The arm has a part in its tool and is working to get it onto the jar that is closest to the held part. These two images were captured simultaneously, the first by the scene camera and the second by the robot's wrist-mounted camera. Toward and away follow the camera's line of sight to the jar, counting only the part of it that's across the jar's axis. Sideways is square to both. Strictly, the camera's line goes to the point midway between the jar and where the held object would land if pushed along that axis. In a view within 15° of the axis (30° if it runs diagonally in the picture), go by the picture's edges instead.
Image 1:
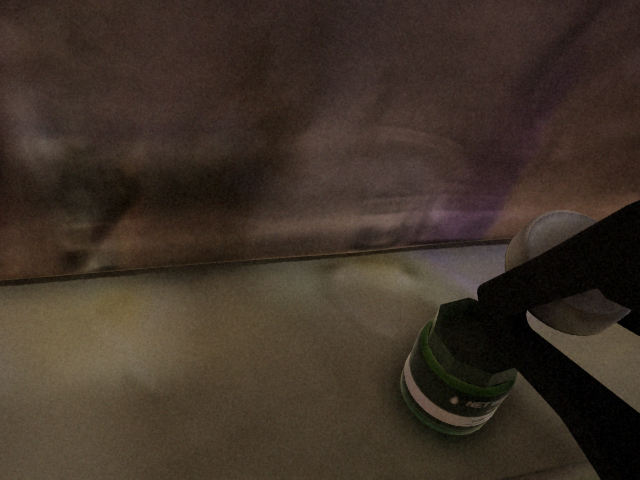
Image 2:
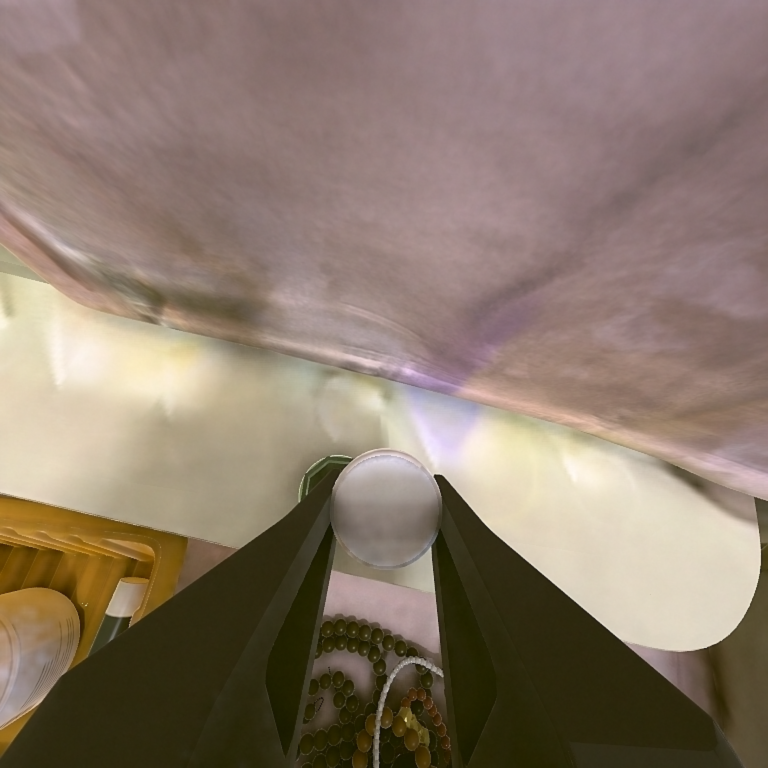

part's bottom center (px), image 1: (562,279)
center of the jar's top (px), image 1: (480,333)
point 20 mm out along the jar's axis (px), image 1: (508,283)
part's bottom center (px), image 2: (385,502)
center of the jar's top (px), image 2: (337,491)
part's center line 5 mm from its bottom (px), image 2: (385,505)
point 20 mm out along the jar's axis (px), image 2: (336,487)
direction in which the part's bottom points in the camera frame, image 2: [0.00, 0.18, 0.98]
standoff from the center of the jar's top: 21 mm
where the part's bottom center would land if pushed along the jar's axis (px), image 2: (378,504)
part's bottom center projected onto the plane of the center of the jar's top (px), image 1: (529,330)
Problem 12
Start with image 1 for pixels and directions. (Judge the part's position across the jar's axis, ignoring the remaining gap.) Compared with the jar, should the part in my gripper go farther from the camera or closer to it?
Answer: It should go closer to the camera.
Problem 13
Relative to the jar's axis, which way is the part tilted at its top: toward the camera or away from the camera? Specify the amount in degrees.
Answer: toward, 12 degrees
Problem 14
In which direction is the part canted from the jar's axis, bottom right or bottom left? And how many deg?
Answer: left, 8 degrees
